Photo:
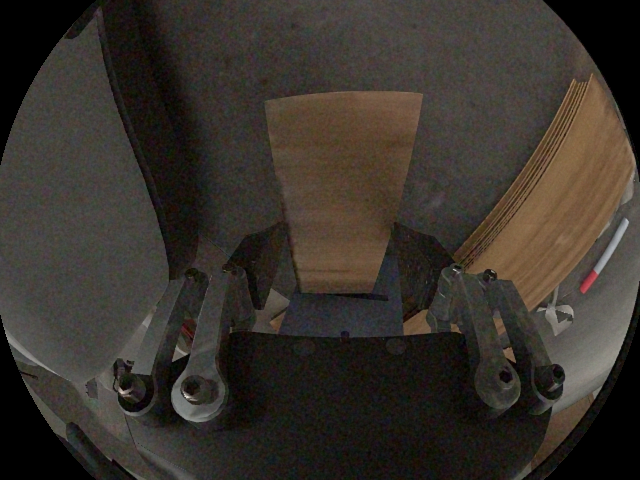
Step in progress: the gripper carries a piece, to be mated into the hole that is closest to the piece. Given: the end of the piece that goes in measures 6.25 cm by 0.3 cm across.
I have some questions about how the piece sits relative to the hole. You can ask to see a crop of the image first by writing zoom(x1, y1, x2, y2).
zoom(130, 0, 500, 370)
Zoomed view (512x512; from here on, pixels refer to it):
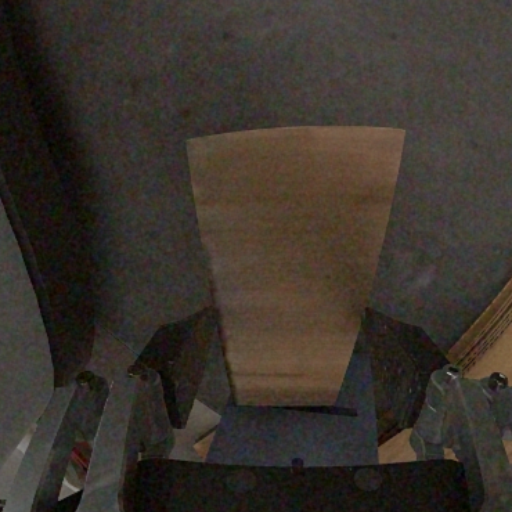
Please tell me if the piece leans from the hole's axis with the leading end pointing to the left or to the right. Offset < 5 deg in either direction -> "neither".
neither
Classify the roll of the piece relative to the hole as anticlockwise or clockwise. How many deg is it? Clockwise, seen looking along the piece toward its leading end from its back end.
9.0 deg anticlockwise
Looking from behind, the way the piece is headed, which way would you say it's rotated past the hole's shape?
Counterclockwise.
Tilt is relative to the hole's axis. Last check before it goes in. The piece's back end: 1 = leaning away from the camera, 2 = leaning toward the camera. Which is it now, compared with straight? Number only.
2
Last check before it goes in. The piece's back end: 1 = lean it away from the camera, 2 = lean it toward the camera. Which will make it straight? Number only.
1
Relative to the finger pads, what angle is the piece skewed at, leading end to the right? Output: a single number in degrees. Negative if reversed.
-0.7
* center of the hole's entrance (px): (305,407)
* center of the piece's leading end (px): (283,405)
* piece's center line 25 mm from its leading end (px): (285,384)
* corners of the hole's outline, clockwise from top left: (254,397), (357,409), (357,417), (252,404)
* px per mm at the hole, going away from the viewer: 1.2
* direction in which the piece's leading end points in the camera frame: [0.02, 0.66, 0.75]
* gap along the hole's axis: 1.3 mm
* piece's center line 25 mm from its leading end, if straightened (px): (285,375)
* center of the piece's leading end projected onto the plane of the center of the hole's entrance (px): (283,406)
